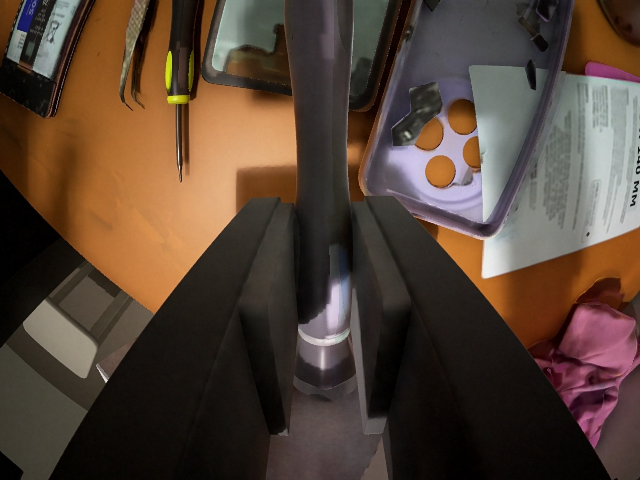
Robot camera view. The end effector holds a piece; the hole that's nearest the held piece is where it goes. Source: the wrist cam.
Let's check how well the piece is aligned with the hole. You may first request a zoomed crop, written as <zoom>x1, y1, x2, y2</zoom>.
<zoom>210, 50, 590, 430</zoom>
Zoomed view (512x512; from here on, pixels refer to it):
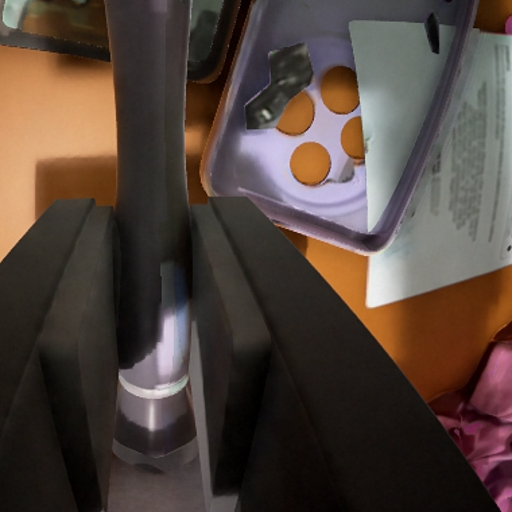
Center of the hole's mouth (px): (154, 435)
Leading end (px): (154, 427)
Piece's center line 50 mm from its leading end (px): (151, 183)
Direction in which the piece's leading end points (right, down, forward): [0.02, 0.91, 0.41]
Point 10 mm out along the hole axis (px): (160, 405)
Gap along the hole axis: 4 mm
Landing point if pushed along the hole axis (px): (152, 437)
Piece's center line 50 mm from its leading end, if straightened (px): (196, 189)
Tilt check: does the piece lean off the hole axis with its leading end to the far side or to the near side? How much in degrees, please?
Near side, 1 degree
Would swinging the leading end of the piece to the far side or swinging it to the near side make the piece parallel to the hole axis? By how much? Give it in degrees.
Far side, 1 degree
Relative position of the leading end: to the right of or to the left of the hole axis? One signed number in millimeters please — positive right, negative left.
0
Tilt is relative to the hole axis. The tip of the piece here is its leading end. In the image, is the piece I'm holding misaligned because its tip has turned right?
Yes
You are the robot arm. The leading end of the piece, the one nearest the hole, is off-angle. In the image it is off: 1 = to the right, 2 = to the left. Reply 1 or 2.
1
